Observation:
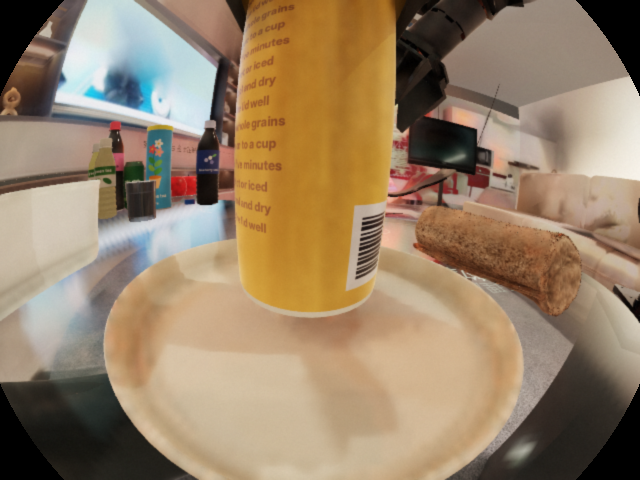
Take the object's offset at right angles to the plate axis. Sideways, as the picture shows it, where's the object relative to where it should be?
Too far left
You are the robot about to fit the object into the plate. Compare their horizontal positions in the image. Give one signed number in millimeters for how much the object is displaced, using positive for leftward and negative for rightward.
+3 mm
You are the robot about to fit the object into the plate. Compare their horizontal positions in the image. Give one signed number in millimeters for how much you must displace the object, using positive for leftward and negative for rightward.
-3 mm
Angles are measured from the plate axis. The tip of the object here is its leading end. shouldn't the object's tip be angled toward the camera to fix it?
yes
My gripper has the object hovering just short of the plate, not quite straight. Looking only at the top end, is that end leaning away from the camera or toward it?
Toward the camera.
